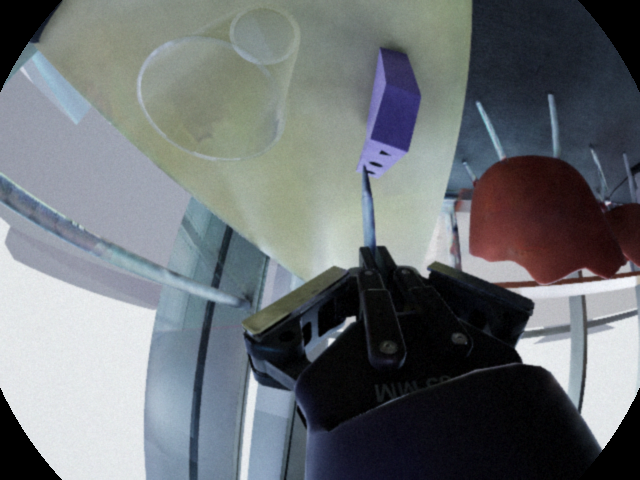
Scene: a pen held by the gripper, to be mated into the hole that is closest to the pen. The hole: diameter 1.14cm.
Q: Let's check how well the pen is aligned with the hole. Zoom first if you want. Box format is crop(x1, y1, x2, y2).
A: crop(310, 120, 410, 220)
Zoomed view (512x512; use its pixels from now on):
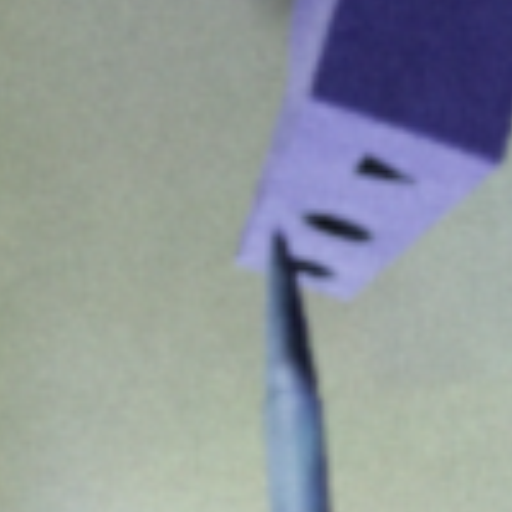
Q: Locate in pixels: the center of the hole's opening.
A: x=337, y=227
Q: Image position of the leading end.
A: x=276, y=225
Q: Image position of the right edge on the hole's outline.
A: x=371, y=238
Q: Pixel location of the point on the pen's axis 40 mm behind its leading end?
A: x=296, y=464
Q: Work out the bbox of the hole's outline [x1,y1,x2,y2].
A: [302, 213, 371, 240]
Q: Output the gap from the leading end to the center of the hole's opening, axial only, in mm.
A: 3 mm
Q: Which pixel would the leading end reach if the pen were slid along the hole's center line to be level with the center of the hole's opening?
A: x=281, y=209
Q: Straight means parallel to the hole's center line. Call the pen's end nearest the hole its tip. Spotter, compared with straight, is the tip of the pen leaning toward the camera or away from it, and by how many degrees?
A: Away from the camera, 17°
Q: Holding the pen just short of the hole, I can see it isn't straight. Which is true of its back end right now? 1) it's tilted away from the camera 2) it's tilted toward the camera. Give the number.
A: 2
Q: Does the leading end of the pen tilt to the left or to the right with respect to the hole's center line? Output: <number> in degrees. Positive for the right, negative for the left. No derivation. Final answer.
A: -19
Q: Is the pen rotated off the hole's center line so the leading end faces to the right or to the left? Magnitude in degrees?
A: Left, 19°
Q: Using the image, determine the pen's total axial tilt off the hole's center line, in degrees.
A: 26°
